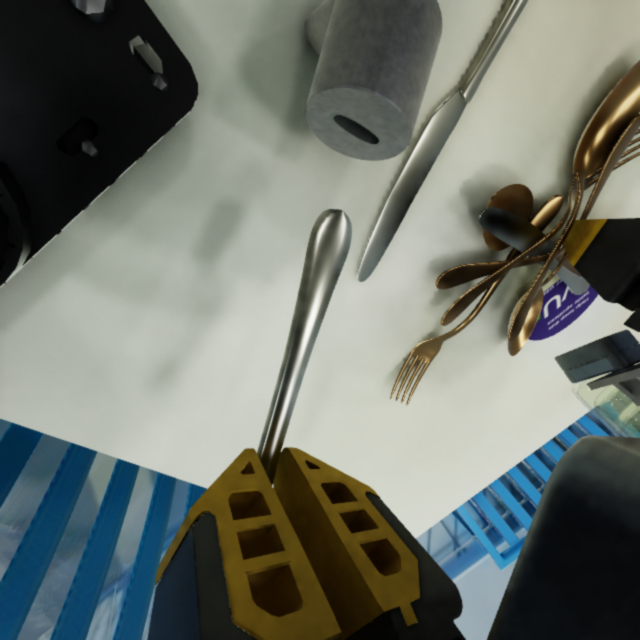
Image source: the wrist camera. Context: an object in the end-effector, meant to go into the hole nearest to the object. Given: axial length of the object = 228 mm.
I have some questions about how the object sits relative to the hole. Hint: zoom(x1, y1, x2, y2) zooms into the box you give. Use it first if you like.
zoom(190, 100, 550, 460)
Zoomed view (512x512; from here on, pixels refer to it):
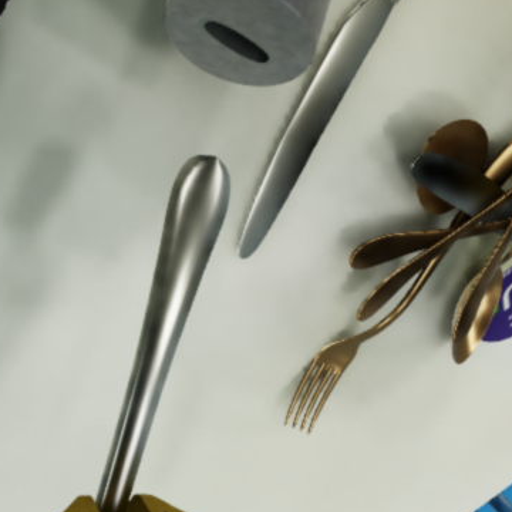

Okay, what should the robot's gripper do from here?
Move the object 2 mm to the left and 4 mm nearer to the camera. Then guide it straight in.
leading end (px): (212, 157)
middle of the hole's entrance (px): (237, 43)
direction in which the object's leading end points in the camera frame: [0.27, -0.96, -0.02]
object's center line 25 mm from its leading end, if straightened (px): (186, 247)
